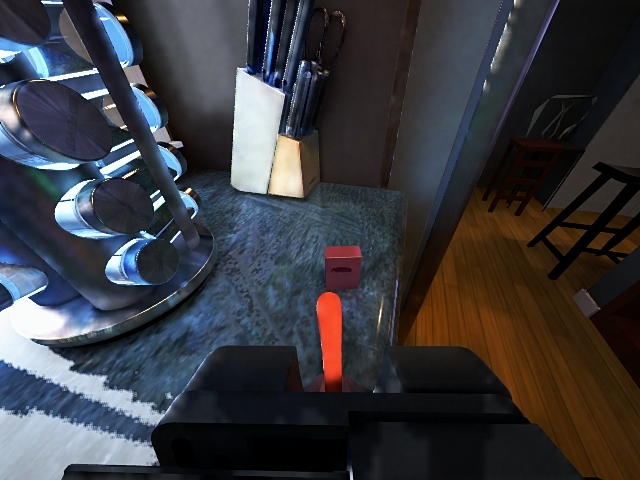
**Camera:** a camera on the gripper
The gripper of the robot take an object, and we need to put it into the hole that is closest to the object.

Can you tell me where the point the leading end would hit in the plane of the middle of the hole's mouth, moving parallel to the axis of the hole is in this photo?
[327, 268]
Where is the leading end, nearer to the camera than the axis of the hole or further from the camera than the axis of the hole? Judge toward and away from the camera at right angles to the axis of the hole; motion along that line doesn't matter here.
Nearer
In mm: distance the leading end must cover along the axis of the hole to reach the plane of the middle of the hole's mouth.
33.6 mm
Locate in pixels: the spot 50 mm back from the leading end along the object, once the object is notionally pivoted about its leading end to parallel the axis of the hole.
[331, 346]
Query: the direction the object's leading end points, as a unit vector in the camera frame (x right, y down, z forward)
[-0.02, -0.62, 0.79]
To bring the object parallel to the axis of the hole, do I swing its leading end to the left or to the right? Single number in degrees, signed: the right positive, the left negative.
0
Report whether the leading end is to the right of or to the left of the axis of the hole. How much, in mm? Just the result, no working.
Left, 15.3 mm
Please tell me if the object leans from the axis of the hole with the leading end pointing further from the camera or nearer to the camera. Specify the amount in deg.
0°
